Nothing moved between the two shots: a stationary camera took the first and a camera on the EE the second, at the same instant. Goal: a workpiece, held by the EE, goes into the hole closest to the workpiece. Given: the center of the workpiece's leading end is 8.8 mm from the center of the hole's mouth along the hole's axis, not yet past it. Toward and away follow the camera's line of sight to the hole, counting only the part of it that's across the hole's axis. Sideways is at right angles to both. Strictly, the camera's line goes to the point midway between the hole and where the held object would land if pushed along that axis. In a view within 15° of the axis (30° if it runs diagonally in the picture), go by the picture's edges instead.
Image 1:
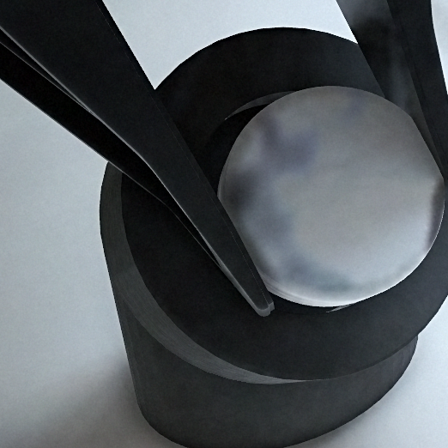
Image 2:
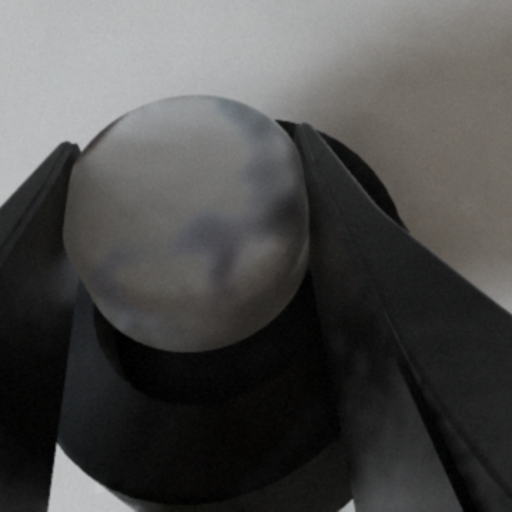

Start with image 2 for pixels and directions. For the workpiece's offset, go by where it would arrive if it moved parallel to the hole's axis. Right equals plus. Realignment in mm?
-1 mm
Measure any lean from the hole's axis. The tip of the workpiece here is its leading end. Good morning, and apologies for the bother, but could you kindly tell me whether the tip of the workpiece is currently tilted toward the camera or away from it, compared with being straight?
Away
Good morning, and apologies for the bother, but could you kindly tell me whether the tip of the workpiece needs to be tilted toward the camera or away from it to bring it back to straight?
Toward
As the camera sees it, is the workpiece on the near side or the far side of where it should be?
the far side
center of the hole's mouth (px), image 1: (307, 201)
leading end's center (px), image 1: (324, 203)
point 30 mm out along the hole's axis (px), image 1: (357, 175)
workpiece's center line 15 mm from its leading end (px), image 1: (335, 194)
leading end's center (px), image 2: (198, 236)
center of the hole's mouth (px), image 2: (211, 271)
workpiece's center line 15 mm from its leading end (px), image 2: (187, 191)
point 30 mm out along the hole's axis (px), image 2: (155, 179)
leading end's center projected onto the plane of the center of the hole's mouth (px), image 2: (212, 260)
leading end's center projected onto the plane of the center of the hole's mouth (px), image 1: (311, 210)
